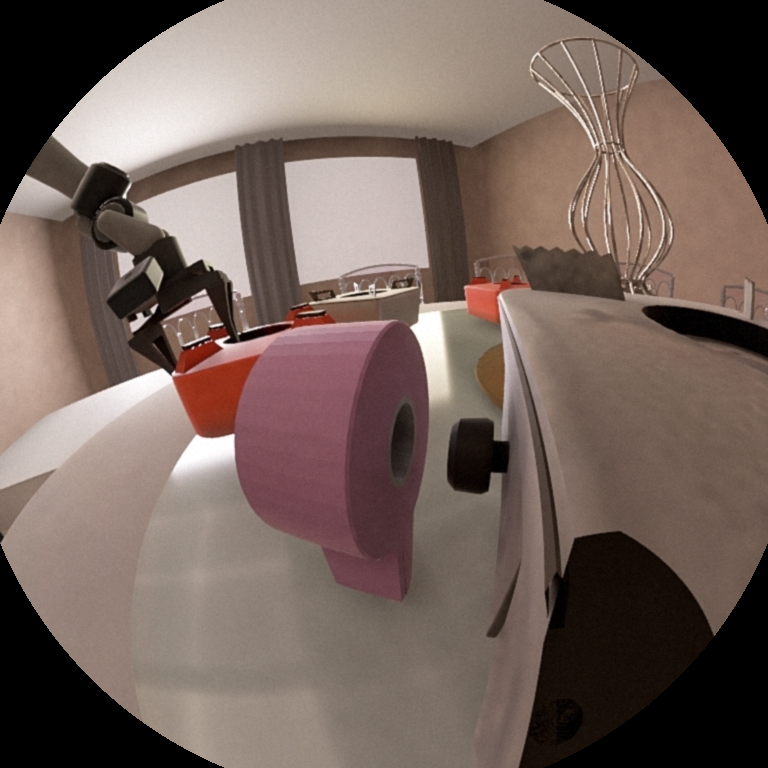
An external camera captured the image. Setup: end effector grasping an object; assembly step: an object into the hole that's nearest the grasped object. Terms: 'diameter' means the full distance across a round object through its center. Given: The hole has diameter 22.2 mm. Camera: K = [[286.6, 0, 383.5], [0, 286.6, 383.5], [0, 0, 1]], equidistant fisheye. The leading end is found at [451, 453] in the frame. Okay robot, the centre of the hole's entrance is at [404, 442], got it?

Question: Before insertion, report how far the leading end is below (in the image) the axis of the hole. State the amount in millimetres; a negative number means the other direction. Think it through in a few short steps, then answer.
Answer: Leading end at [451, 453], hole at [404, 442]
Gap along the axis ≈ 13.5 mm
Pushed straight in, it lands at [404, 449]
Its miss has a component of 7.0 px toward the bottom of the picture
Scale that way ≈ 3.52 px/mm
Offset = 7.0 / 3.52 = 2.0 mm
Answer: 2.0
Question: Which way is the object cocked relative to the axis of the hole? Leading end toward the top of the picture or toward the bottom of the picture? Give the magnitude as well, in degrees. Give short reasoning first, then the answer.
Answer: Leading end at [451, 453]
50 mm back along its center line: [623, 458]
If it were straight, that would be at [623, 459]
The difference has a component of 1.7 px toward the top of the picture
At about 3.65 px/mm, that's 1.7 / 3.65 = 0.5 mm
Its rear end leans asin(0.5 / 50) = 1° that way, so its leading end points toward the bottom of the picture
Answer: down, 1°
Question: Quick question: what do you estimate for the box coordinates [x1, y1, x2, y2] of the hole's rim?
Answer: [390, 403, 414, 481]
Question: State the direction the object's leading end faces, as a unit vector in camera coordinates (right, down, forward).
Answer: [-0.93, -0.02, 0.36]
